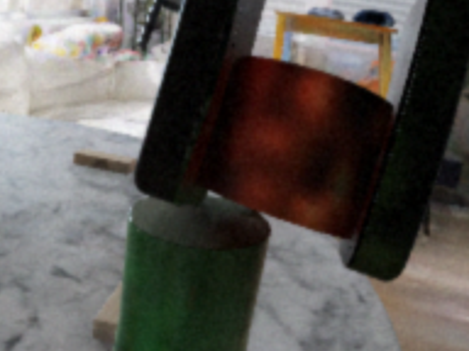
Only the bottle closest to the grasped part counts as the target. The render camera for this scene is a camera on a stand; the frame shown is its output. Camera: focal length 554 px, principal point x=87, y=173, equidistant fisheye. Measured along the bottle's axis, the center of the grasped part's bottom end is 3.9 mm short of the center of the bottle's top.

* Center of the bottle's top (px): x=200, y=217
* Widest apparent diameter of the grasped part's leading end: 174 px
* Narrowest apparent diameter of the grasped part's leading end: 15 px

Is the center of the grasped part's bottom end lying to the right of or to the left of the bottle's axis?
Right
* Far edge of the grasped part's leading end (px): x=269, y=200
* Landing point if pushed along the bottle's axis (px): x=272, y=235
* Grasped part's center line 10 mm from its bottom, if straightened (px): x=288, y=140

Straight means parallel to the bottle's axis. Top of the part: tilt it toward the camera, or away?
Toward

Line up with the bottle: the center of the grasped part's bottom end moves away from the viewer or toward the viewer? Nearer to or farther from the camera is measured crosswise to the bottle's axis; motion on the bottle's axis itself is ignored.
Away

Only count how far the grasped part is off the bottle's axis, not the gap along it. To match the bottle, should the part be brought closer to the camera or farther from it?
Farther
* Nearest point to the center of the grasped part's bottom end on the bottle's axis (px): x=203, y=193

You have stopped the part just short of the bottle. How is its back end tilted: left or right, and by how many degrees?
Right, 10.2°
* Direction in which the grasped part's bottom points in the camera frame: [-0.29, 0.95, 0.13]
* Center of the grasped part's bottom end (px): x=277, y=209
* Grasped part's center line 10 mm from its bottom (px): x=299, y=141
